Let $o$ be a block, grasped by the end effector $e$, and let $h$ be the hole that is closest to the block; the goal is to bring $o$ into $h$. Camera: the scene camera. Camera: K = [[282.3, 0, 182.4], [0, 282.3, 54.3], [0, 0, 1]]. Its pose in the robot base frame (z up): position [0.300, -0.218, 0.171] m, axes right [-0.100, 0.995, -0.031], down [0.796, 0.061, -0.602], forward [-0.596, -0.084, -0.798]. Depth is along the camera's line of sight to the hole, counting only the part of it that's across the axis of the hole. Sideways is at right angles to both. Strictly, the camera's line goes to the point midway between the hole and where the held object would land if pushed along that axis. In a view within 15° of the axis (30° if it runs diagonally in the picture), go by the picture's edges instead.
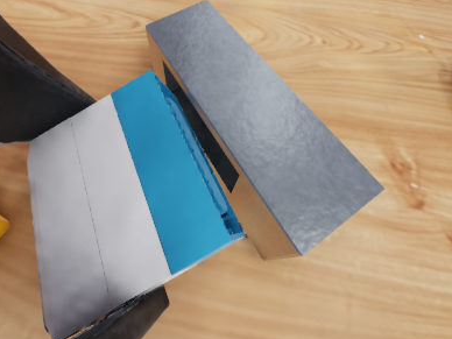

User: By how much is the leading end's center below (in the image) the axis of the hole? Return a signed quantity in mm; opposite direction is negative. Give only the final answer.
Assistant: 8.8

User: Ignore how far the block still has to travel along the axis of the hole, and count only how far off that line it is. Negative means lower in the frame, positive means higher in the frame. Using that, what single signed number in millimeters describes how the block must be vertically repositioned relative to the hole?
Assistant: +8.8 mm

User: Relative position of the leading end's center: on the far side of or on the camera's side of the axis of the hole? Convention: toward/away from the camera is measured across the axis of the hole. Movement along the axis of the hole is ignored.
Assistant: Camera's side

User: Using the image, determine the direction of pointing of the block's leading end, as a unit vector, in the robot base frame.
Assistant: [-0.48, 0.82, 0.30]

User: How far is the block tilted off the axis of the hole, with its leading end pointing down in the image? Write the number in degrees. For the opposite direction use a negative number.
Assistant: -0.7

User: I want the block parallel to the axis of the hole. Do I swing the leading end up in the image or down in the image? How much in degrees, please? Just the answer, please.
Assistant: Down, 0.7°

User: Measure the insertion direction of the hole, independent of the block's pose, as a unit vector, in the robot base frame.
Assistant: [-0.58, 0.81, 0.00]

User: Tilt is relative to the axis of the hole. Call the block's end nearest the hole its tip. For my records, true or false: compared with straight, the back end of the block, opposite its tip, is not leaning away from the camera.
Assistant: False

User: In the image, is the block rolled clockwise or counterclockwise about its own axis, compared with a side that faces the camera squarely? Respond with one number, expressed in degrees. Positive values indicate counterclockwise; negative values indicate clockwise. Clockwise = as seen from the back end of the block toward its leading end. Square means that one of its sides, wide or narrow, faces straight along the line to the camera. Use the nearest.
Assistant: 17.7

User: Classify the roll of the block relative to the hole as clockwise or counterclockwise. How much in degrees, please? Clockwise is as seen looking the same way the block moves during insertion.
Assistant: Counterclockwise, 1.6°

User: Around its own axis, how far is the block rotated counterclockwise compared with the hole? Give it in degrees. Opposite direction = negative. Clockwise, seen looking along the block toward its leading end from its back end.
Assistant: 1.6
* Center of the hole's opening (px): (195,124)
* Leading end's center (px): (196,148)
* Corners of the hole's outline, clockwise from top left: (162,59), (239,175), (230,193), (167,91)
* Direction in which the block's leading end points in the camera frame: [0.86, -0.51, -0.02]
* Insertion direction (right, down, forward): [0.87, -0.41, 0.28]
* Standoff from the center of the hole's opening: 10.6 mm
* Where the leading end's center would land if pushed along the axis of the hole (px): (218,134)
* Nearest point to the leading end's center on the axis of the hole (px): (176,134)
